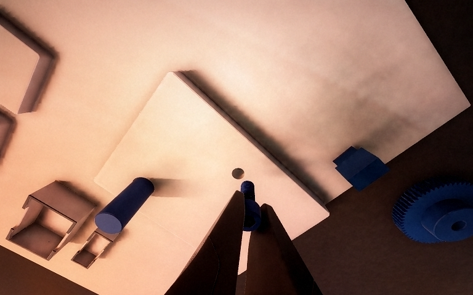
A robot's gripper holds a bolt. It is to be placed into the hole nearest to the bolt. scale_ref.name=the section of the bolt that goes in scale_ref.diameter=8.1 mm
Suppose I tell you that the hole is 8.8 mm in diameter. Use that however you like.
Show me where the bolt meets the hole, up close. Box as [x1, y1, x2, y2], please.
[190, 150, 290, 250]
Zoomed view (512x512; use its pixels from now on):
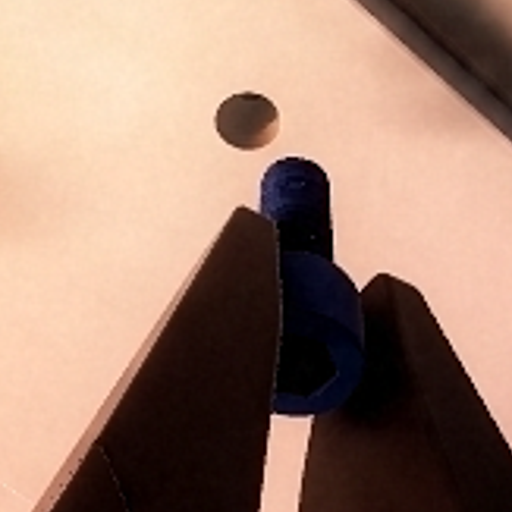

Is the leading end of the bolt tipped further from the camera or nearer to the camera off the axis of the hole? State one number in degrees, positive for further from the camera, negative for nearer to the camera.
1

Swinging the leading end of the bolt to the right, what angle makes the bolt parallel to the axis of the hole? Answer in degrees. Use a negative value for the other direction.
-1

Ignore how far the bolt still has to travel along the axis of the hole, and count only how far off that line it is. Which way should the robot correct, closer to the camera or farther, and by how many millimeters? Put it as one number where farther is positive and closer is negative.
+2.3 mm

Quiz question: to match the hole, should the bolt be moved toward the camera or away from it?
Away from it

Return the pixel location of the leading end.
(294, 183)

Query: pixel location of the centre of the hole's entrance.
(248, 122)

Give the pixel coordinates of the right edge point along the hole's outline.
(280, 123)

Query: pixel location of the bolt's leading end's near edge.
(296, 153)

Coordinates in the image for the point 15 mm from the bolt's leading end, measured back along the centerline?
(295, 266)

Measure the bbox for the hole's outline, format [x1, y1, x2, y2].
[215, 93, 280, 149]

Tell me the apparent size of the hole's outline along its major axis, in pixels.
65

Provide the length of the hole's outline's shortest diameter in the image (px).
56

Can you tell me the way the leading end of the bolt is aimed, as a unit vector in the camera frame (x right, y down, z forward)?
[0.06, -0.36, 0.93]

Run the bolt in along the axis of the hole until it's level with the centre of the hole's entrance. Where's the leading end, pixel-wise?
(293, 108)
